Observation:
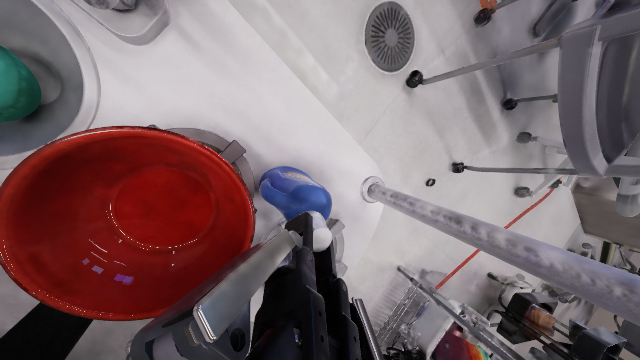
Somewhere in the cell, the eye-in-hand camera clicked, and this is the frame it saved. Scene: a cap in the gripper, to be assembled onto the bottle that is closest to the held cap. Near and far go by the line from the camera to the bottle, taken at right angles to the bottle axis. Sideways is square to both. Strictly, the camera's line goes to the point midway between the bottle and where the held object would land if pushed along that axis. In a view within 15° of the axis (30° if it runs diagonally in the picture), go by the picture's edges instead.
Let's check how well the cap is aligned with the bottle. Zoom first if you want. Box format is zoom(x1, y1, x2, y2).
zoom(240, 170, 340, 270)
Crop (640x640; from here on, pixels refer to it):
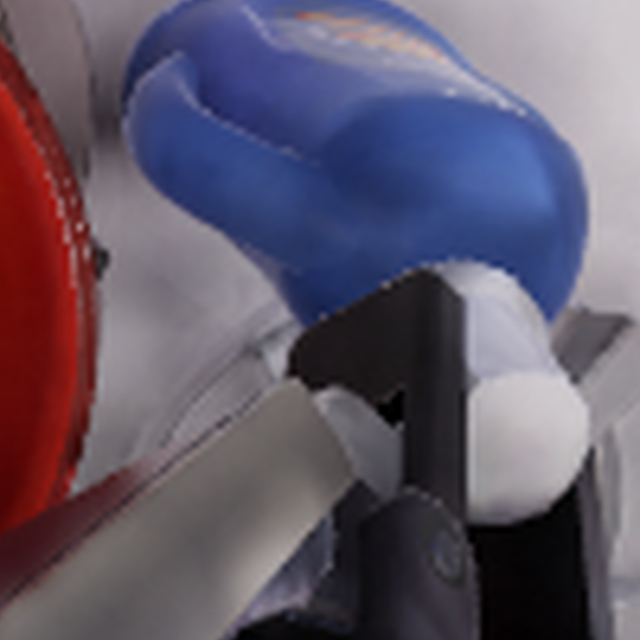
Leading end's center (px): (443, 354)
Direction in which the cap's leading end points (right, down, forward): [-0.38, -0.25, 0.89]
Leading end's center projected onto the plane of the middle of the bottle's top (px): (408, 310)
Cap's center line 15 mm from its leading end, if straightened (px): (486, 408)
